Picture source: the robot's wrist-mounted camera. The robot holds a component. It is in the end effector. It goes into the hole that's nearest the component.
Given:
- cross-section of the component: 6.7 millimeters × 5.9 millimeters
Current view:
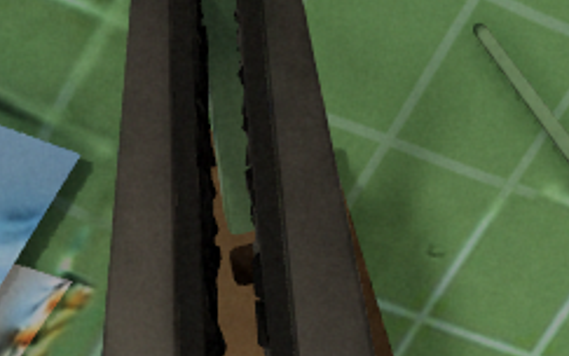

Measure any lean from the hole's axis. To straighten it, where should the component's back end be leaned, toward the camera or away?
It should be leaned toward the camera.

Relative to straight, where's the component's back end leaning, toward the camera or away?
It's leaning away from the camera.

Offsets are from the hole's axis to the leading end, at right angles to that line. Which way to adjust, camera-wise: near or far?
Far.
